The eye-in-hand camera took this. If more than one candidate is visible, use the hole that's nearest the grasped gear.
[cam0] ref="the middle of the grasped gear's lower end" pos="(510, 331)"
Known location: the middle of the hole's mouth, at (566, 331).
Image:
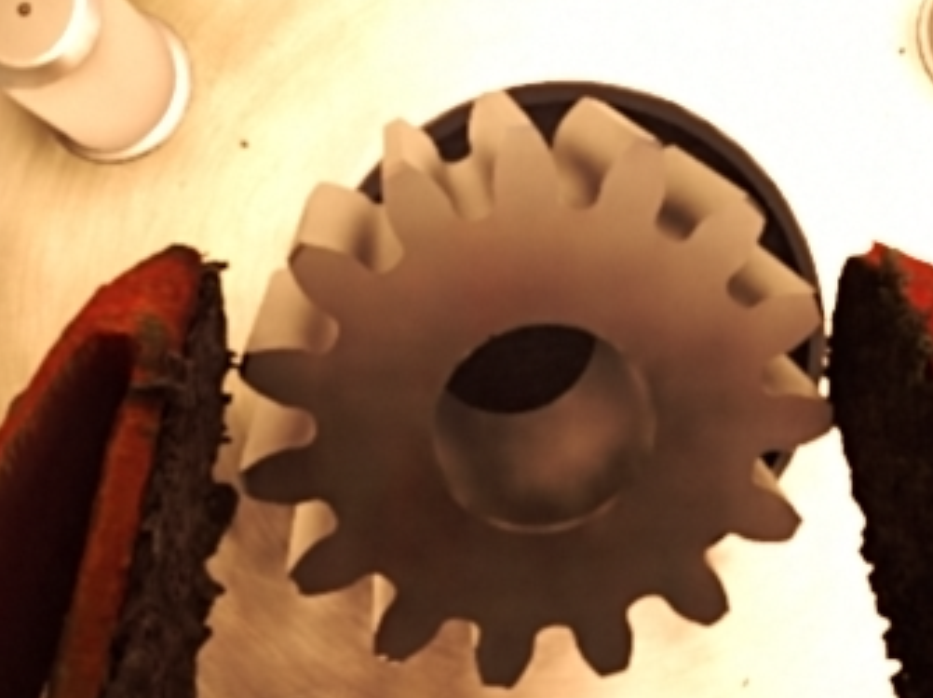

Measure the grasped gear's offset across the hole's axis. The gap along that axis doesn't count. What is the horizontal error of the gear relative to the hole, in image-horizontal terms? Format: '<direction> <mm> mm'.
left 5 mm

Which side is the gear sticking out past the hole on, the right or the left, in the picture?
left

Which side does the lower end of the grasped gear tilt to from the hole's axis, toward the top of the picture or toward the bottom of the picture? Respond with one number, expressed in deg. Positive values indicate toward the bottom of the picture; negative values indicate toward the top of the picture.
-21

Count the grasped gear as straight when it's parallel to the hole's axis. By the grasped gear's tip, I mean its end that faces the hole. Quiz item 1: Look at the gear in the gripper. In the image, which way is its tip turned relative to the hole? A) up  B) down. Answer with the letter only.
A

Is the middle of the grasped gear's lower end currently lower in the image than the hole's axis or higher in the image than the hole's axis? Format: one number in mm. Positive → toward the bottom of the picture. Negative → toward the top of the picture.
1

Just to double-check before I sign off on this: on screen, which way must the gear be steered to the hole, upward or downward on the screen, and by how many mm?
Upward, 1 mm

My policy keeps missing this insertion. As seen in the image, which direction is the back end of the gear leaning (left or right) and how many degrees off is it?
Right, 8 degrees

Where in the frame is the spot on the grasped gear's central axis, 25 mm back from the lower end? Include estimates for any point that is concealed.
(542, 428)

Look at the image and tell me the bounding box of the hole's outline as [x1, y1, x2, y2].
[309, 82, 820, 587]

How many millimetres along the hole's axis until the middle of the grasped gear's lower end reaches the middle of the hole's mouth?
Can't tell exactly when looking along the axis: roughly 11 to 25 mm. A side view would help.

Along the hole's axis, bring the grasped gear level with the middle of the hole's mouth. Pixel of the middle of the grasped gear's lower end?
(518, 345)
